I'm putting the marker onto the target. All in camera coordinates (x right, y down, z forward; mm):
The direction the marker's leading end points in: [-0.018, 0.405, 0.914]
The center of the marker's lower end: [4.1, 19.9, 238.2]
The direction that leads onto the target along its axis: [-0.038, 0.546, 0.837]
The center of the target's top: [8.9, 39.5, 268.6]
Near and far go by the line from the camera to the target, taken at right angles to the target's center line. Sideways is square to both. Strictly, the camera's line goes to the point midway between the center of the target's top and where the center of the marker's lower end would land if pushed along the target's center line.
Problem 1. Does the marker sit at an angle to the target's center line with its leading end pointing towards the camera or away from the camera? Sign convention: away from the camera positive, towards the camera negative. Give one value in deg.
9
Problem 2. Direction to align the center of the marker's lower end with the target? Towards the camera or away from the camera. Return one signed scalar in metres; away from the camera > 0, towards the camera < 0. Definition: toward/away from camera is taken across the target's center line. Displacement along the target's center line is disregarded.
0.001
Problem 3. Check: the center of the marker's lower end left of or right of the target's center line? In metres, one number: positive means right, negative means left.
-0.006
